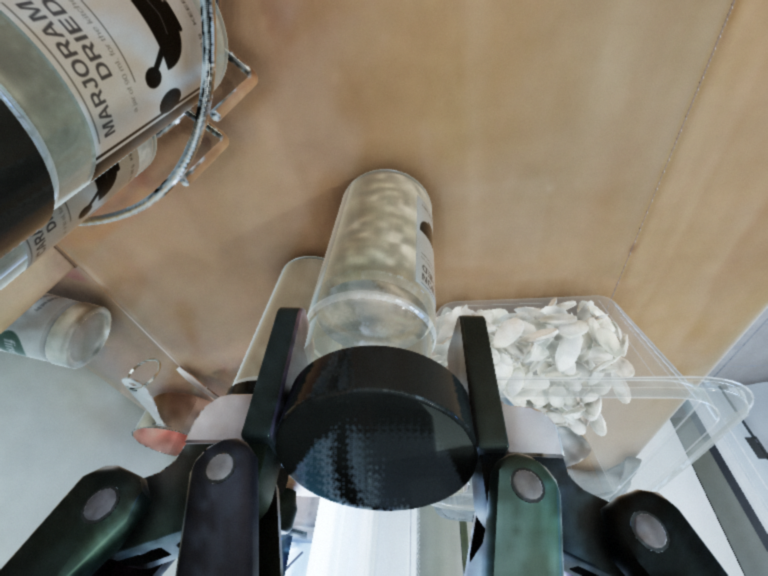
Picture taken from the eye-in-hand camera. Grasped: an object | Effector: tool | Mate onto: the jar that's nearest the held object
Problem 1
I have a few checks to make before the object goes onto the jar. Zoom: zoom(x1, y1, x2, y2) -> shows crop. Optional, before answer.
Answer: zoom(220, 200, 590, 570)
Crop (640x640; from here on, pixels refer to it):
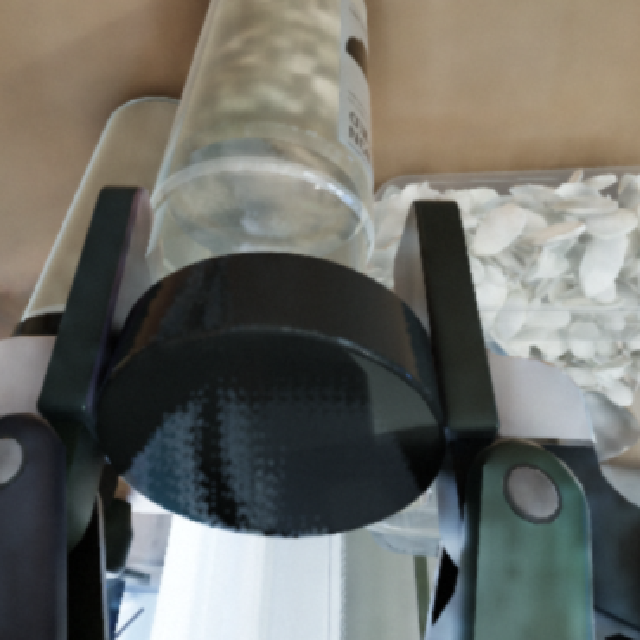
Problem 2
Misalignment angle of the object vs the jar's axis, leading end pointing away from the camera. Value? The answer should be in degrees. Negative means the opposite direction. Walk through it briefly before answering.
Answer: Leading end at (275, 368)
10 mm back along its center line: (269, 432)
If it were straight, that would be at (267, 440)
The difference has a component of 6.4 px closer to the camera
At about 2.87 px/mm, that's 6.4 / 2.87 = 2.2 mm
Its back end leans asin(2.2 / 10) = 13° that way, so its leading end points farther from the camera
Answer: 13
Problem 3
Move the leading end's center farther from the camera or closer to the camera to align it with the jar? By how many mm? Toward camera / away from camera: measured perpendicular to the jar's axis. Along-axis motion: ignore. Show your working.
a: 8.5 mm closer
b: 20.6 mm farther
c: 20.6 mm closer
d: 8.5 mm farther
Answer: Leading end at (275, 368), jar at (251, 299)
Gap along the axis ≈ 15.6 mm
Pushed straight on, it lands at (284, 275)
Its miss has a component of 27.9 px closer to the camera
Scale that way ≈ 3.28 px/mm
Offset = 27.9 / 3.28 = 8.5 mm
Answer: d
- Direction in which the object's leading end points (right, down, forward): [0.06, -0.53, 0.84]
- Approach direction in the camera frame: [0.09, -0.71, 0.70]
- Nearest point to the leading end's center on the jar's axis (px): (238, 388)
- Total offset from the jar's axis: 9.9 mm
